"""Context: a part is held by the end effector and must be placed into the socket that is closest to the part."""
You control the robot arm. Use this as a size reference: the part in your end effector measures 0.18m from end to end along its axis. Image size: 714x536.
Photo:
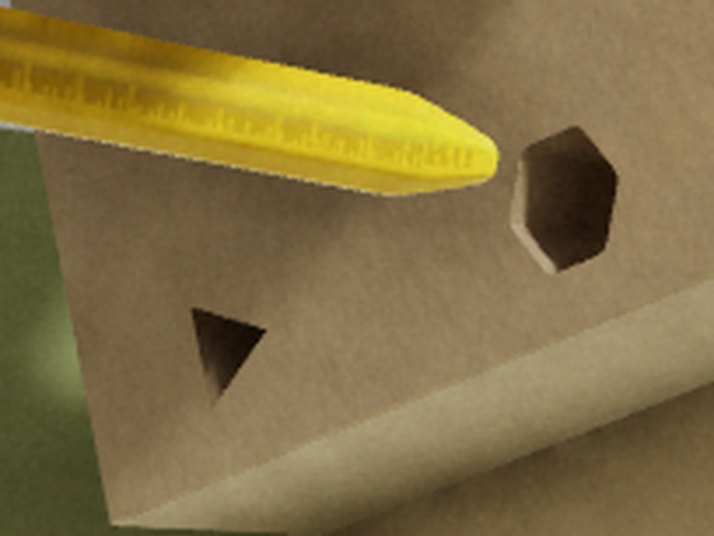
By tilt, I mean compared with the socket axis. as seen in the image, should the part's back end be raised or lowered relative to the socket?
it should be lowered.
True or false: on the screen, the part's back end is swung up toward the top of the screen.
True
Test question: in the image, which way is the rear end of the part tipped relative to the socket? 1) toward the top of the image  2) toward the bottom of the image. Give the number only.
1
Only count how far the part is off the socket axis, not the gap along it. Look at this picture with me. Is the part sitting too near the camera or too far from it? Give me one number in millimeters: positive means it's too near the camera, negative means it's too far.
-1.9 mm
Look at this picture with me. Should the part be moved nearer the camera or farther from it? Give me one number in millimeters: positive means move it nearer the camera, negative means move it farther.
+1.9 mm
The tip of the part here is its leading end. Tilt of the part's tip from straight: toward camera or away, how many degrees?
Toward, 14°
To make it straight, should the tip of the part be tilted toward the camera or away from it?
The tip should be tilted 14° away from the camera.
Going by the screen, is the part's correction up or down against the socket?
The correction is down on the screen.
